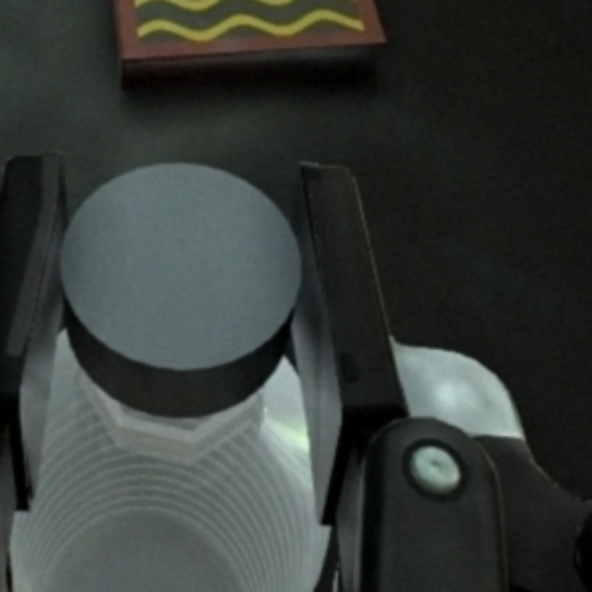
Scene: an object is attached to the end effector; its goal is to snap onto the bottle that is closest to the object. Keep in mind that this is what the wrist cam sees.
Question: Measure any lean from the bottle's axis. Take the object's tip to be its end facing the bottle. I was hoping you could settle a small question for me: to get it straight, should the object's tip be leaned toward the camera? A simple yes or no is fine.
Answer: No
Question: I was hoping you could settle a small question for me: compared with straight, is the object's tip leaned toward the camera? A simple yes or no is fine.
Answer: Yes
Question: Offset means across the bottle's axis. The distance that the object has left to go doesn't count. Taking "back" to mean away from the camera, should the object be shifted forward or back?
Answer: forward
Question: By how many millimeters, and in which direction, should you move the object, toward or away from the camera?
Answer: 3.8 mm toward the camera
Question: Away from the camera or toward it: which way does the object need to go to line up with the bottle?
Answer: toward
